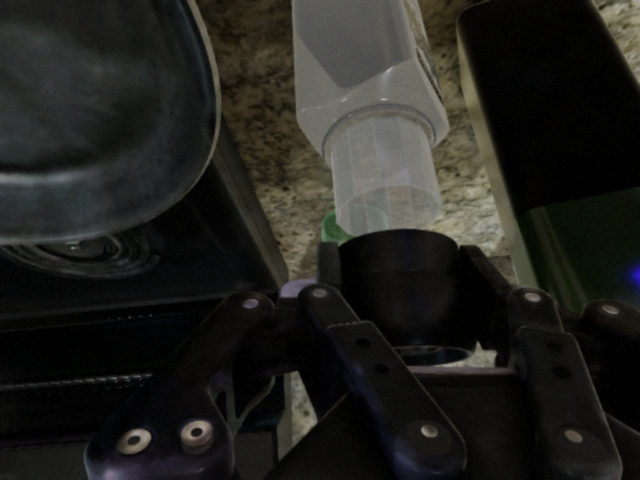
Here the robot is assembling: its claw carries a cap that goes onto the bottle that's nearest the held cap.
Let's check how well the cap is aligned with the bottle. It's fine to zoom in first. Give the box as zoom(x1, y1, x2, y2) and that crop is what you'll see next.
zoom(210, 170, 510, 470)
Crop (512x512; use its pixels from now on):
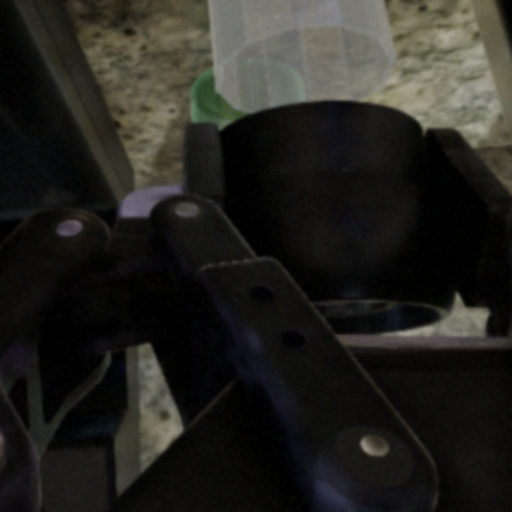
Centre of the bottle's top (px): (303, 75)
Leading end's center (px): (314, 144)
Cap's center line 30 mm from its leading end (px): (326, 277)
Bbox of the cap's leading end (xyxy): [210, 99, 423, 178]
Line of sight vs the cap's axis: 68°
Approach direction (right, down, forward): [-0.05, -0.88, 0.48]
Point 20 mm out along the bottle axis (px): (315, 153)
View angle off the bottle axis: 59°
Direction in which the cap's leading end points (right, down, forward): [-0.01, -0.91, 0.40]
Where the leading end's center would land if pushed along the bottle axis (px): (306, 85)
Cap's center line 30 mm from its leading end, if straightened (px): (334, 274)
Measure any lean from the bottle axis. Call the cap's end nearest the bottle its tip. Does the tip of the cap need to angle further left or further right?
Further left
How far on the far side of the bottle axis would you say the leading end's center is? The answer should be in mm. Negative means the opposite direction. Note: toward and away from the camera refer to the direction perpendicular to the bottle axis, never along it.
5
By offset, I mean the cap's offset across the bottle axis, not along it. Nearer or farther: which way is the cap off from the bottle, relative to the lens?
Farther
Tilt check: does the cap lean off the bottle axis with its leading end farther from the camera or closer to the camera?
Closer
